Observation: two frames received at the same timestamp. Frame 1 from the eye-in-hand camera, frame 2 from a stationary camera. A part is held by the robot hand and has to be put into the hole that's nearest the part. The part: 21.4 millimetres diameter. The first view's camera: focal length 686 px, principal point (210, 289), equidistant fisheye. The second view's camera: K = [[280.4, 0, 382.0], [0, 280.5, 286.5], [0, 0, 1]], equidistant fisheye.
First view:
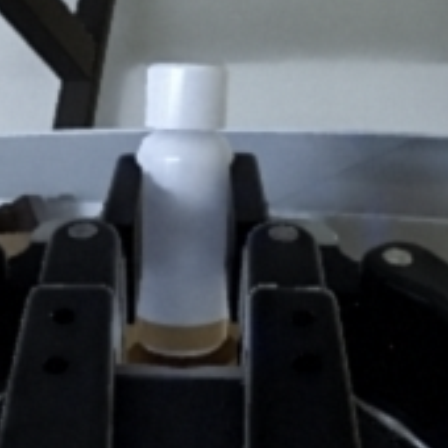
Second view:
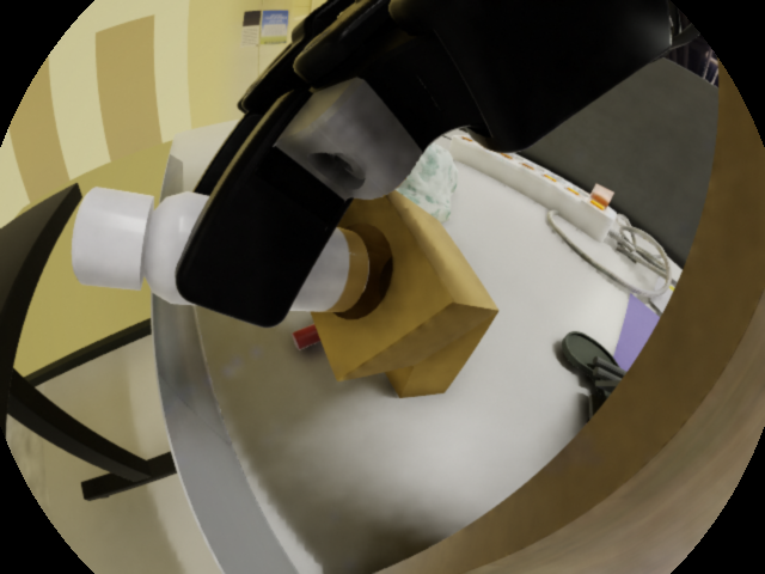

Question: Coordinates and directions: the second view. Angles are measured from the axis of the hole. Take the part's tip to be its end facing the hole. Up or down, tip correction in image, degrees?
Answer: Down 3°

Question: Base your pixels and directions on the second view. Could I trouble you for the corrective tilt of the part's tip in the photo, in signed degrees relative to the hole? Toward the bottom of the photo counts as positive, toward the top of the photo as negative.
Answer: +3°

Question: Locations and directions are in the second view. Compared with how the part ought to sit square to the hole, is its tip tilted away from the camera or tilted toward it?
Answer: Toward it

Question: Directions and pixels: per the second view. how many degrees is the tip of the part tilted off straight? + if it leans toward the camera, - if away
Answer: +7°
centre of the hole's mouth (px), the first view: (182, 351)
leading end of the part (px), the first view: (180, 341)
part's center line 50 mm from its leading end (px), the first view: (186, 125)
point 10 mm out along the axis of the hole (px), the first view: (178, 312)
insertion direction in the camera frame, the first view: [0.07, 0.93, 0.36]
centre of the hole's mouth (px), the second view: (352, 270)
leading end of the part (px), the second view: (346, 271)
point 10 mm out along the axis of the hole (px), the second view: (325, 264)
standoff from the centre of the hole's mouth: 2 mm
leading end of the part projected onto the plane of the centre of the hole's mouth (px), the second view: (351, 273)
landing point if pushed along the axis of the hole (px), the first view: (181, 350)

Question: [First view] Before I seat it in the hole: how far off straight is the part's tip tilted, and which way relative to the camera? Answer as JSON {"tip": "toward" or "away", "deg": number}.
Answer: {"tip": "toward", "deg": 4}

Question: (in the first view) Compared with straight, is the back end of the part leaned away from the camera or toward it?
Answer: Away from the camera

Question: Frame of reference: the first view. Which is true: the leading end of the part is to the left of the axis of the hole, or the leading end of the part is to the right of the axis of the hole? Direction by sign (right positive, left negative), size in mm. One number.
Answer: 0

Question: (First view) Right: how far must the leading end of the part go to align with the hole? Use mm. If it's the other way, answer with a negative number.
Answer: 0
